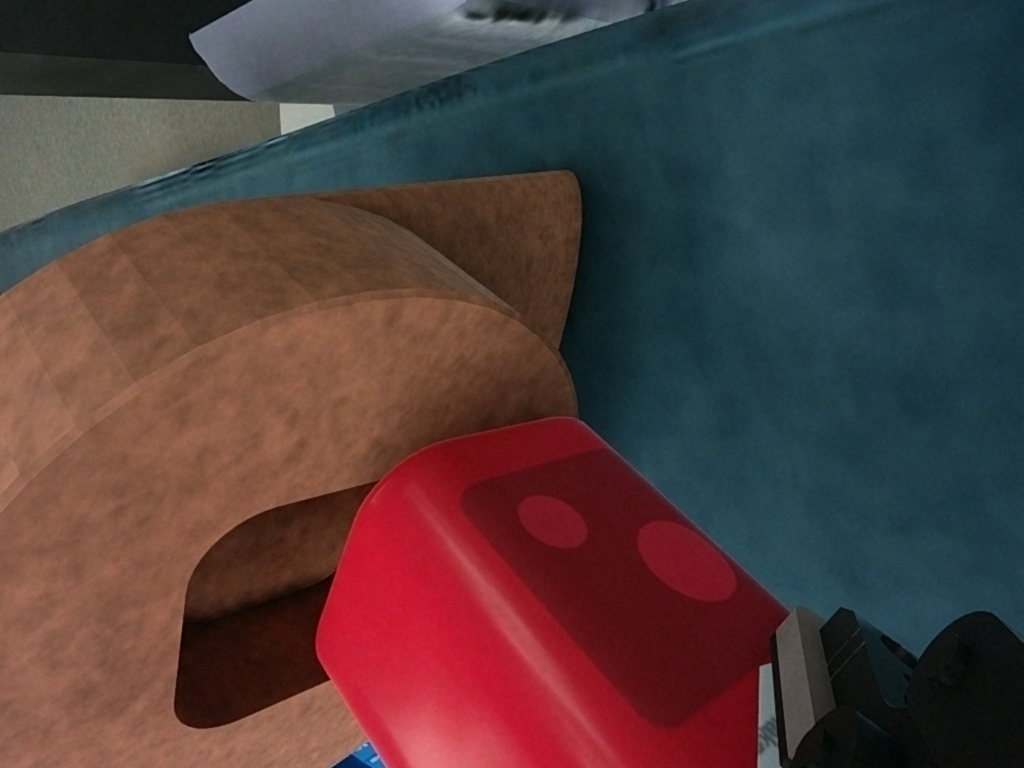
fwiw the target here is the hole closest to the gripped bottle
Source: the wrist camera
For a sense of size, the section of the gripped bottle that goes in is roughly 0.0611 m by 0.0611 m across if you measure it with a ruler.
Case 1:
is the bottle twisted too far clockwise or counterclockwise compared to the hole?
clockwise

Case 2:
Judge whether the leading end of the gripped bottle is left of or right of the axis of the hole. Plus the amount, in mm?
Right, 29 mm

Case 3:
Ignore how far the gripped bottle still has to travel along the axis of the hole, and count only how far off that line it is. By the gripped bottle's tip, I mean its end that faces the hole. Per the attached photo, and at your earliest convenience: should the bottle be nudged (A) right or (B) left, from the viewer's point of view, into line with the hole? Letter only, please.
B

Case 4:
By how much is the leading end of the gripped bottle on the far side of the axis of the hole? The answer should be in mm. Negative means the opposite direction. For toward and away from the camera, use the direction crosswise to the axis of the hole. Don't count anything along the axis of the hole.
-5

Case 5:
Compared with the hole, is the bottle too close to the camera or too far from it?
Too close

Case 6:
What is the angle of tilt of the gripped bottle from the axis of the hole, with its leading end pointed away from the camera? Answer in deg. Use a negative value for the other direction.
-3.7

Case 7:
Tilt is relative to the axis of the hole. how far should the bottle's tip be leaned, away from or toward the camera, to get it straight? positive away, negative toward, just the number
+3.7°

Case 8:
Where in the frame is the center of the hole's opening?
(324, 598)

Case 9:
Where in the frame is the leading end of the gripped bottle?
(450, 529)

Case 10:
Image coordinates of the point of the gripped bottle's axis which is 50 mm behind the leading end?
(609, 718)

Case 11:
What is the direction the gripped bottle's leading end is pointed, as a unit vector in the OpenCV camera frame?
[-0.62, -0.58, 0.53]

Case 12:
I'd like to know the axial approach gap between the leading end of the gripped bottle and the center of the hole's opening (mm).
10 mm

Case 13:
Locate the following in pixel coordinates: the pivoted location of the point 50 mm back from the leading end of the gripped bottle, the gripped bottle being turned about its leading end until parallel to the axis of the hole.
(613, 708)

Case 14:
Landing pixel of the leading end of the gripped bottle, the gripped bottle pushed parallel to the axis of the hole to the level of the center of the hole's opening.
(423, 499)

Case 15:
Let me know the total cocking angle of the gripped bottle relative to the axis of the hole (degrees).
4.0 deg
